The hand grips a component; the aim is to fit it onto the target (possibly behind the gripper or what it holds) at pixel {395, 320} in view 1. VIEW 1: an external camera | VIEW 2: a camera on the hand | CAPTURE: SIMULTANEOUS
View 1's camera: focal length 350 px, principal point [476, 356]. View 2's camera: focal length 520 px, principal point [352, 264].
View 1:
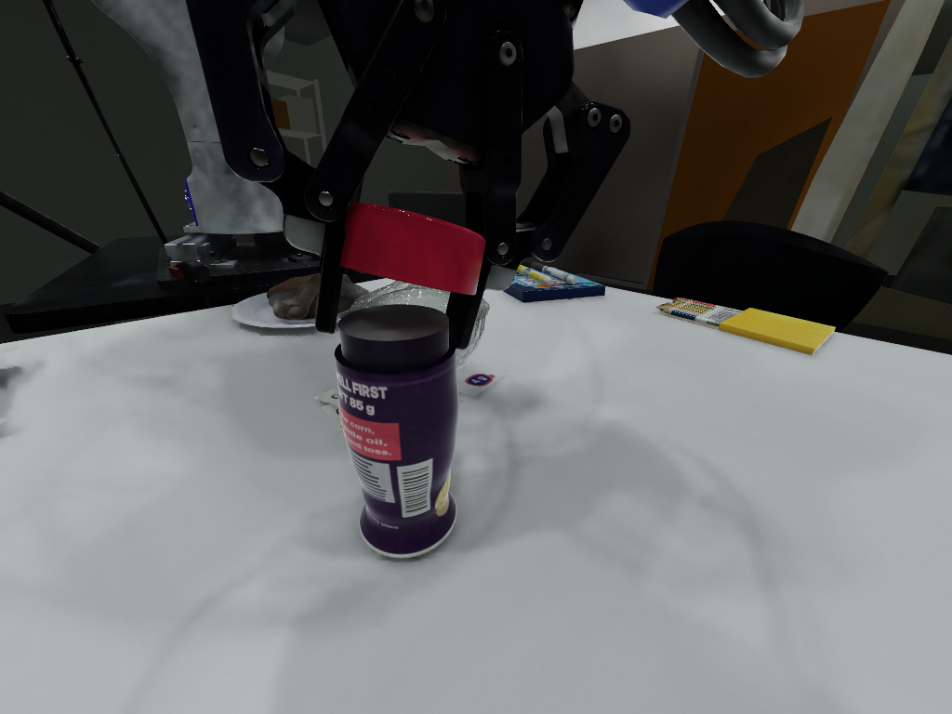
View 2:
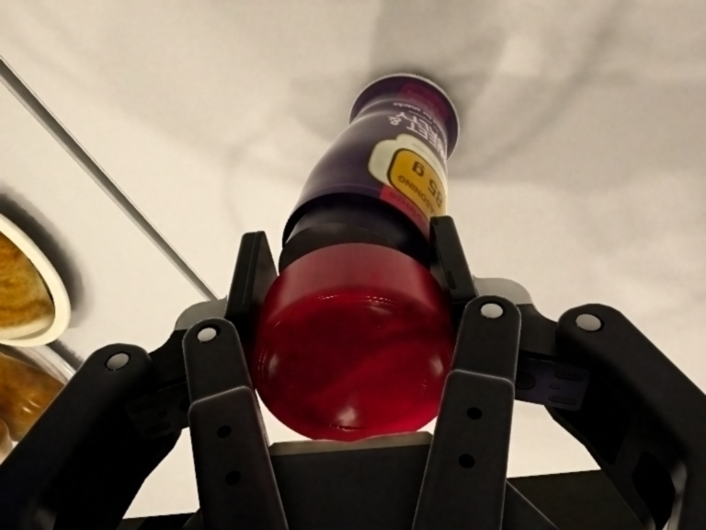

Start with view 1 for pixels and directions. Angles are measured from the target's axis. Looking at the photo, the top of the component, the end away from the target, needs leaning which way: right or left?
left

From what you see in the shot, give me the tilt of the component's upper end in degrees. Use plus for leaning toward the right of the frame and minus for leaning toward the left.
13°

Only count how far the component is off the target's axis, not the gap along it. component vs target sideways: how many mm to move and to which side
6.4 mm, left

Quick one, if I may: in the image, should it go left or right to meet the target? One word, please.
left

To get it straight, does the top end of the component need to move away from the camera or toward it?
Toward

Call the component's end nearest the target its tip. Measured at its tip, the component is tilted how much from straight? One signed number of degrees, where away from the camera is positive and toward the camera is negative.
-10°

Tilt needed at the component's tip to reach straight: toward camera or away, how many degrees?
Away, 10°
